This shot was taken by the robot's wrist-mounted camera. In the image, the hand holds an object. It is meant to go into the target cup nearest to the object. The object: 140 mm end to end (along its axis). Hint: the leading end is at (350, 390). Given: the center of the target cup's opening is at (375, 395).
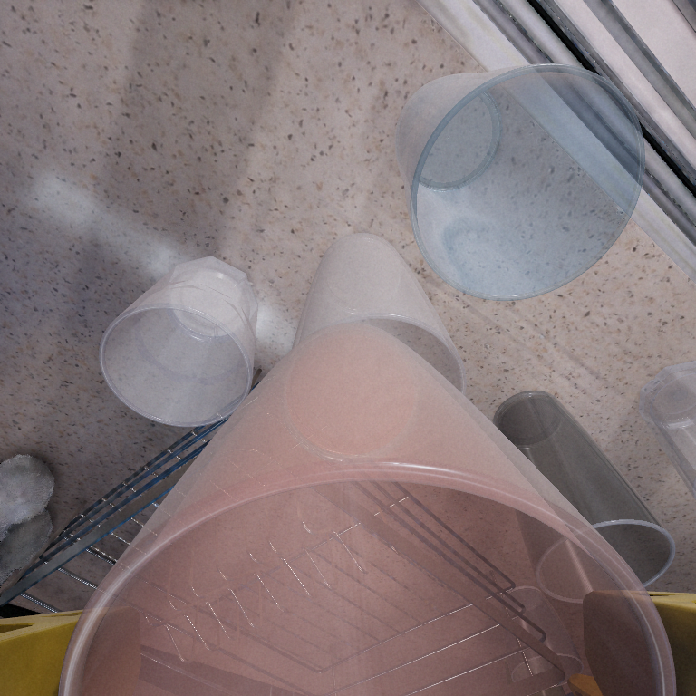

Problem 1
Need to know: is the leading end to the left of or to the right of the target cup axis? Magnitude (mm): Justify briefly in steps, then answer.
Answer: Leading end at (350, 390), target cup at (375, 395)
Gap along the axis ≈ 12.0 mm
Pushed straight in, it lands at (349, 373)
Its miss has a component of 23.9 px to the left
Scale that way ≈ 2.23 px/mm
Offset = 23.9 / 2.23 = 10.7 mm
Answer: 10.7 mm left

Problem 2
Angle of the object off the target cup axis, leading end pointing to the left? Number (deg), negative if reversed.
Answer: 1

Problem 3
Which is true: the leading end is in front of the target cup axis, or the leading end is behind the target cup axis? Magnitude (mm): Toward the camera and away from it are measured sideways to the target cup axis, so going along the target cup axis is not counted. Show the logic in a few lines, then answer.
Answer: Leading end at (350, 390), target cup at (375, 395)
Gap along the axis ≈ 12.0 mm
Pushed straight in, it lands at (349, 373)
Its miss has a component of 23.8 px toward the viewer
Scale that way ≈ 1.79 px/mm
Offset = 23.8 / 1.79 = 13.3 mm
Answer: 13.3 mm in front

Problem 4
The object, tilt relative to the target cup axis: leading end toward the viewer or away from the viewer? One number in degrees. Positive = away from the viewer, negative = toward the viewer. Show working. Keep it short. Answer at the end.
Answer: If it were straight, the object would be seen about 37° from end-on
It's seen about 20° from end-on
Its back end leans 37 - 20 = 17° toward the viewer, so its leading end points away from the viewer
Answer: 17

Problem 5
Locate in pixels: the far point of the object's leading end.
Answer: (356, 453)

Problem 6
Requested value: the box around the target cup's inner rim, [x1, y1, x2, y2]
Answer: [288, 319, 461, 456]

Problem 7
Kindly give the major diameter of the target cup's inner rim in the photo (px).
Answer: 173

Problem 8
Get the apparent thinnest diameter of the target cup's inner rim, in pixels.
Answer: 137

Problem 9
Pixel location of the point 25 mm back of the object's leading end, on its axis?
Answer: (351, 413)

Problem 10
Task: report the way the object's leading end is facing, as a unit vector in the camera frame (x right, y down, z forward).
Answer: [-0.02, -0.25, 0.97]

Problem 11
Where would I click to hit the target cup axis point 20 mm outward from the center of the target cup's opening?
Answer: (378, 424)

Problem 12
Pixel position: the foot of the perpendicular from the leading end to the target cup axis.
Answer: (377, 412)

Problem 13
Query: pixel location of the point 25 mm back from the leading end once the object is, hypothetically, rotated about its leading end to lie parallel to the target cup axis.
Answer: (352, 430)
